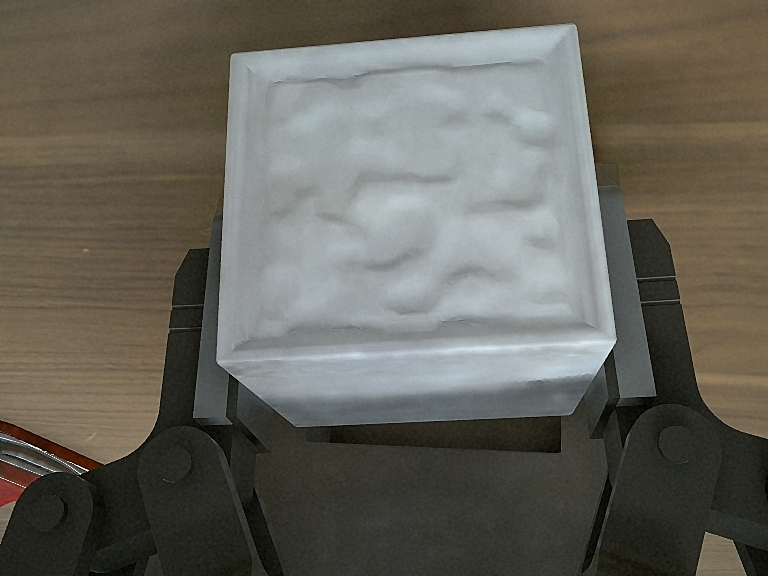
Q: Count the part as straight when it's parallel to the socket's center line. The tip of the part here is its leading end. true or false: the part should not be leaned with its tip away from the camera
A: true
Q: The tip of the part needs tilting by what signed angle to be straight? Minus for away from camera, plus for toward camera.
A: +7°
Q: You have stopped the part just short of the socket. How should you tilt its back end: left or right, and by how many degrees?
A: Left, 2°
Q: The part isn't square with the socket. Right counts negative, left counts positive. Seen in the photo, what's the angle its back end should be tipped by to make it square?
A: 2°
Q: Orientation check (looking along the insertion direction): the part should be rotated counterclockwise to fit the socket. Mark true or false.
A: False
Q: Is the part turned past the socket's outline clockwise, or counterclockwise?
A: counterclockwise
